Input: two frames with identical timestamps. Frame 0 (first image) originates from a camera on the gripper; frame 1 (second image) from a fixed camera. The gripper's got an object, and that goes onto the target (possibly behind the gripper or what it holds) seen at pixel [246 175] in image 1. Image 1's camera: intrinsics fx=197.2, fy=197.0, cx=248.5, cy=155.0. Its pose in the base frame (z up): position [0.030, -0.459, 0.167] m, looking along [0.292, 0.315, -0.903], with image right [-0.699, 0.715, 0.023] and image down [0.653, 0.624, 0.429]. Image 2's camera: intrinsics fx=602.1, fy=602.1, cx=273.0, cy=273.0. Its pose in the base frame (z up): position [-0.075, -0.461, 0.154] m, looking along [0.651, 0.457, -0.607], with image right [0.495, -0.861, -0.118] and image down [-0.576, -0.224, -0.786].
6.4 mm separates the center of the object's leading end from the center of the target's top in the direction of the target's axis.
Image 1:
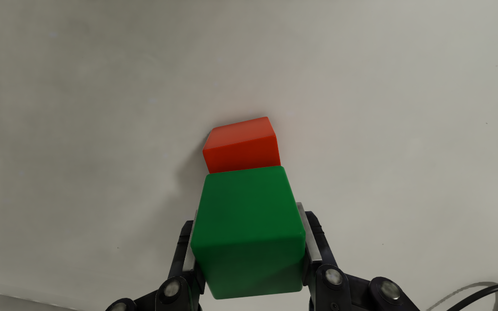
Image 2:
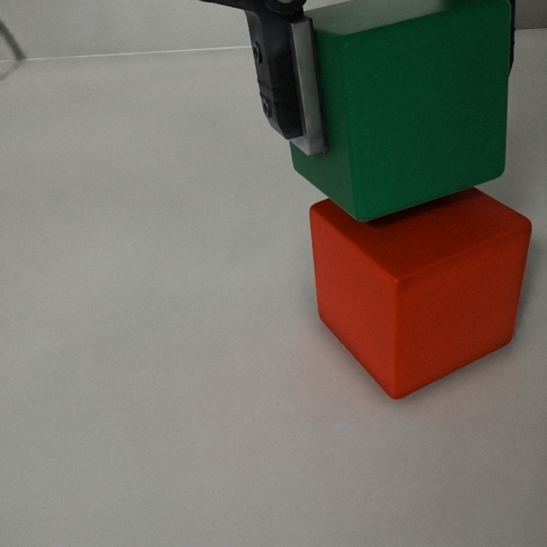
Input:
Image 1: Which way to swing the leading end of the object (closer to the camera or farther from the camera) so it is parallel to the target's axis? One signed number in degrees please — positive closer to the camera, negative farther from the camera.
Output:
-7
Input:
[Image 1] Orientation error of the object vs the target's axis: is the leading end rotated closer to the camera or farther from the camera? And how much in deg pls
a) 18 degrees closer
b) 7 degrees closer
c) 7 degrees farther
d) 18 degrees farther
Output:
b
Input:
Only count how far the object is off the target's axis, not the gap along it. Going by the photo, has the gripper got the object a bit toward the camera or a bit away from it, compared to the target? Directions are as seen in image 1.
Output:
A bit away from the camera, 14.4 mm.
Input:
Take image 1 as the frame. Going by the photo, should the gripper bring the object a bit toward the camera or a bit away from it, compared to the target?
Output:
A bit toward the camera, 14.4 mm.
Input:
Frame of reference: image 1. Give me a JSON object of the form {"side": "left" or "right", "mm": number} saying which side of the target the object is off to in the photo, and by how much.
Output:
{"side": "right", "mm": 1.1}
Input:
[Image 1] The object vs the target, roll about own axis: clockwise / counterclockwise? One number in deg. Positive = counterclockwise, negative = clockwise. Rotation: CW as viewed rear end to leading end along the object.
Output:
-5
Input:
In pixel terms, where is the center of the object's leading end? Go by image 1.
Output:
(248, 197)
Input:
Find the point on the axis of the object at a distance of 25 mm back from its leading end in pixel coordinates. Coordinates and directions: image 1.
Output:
(250, 228)
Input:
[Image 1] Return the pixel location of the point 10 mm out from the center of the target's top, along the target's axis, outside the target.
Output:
(246, 183)
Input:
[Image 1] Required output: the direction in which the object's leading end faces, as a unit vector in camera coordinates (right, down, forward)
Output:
[-0.04, -0.53, 0.85]
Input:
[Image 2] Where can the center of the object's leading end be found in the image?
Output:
(391, 174)
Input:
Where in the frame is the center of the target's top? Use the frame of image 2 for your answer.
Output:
(414, 212)
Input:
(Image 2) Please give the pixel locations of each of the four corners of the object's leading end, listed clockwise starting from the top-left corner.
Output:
(292, 171), (415, 135), (508, 177), (359, 226)
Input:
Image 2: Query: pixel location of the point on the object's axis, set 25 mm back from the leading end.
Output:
(386, 97)
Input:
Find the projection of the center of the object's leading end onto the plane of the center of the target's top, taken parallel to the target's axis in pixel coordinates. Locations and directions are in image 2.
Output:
(391, 191)
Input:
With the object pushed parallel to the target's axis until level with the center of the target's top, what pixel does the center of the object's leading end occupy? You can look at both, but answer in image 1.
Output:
(248, 192)
